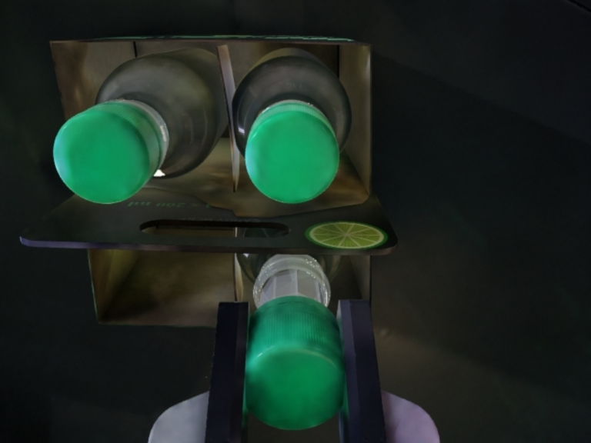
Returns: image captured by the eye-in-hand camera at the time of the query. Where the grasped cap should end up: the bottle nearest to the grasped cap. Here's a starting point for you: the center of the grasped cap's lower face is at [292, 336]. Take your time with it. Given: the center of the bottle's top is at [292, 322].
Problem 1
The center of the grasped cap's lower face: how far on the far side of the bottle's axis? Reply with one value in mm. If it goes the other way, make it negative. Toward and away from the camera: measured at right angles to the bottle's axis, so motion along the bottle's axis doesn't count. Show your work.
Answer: Leading end at [292, 336], bottle at [292, 322]
Gap along the axis ≈ 20.9 mm
Pushed straight on, it lands at [291, 300]
Its miss has a component of 22.7 px towards the camera
Scale that way ≈ 2.97 px/mm
Offset = 22.7 / 2.97 = 7.6 mm
Answer: -7.6
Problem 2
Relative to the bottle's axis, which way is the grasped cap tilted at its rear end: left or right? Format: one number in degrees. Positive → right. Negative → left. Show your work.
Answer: Leading end at [292, 336]
20 mm back along its center line: [295, 387]
If it were straight, that would be at [293, 383]
The difference has a component of 2.0 px right
At about 4.37 px/mm, that's 2.0 / 4.37 = 0.5 mm
Its rear end leans asin(0.5 / 20) = 1° that way, so its leading end points left
Answer: 1
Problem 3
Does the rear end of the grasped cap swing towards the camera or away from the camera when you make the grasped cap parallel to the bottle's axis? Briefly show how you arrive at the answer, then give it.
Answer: Leading end at [292, 336]
20 mm back along its center line: [295, 387]
If it were straight, that would be at [293, 383]
The difference has a component of 4.7 px away from the camera
At about 3.7 px/mm, that's 4.7 / 3.7 = 1.3 mm
Its rear end leans asin(1.3 / 20) = 4° that way, so its leading end points towards the camera
Answer: towards
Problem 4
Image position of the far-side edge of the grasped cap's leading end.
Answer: [292, 376]
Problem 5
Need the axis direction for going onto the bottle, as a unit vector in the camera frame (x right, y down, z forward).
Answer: [-0.01, -0.33, 0.94]
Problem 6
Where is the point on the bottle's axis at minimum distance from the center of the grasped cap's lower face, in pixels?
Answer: [292, 362]
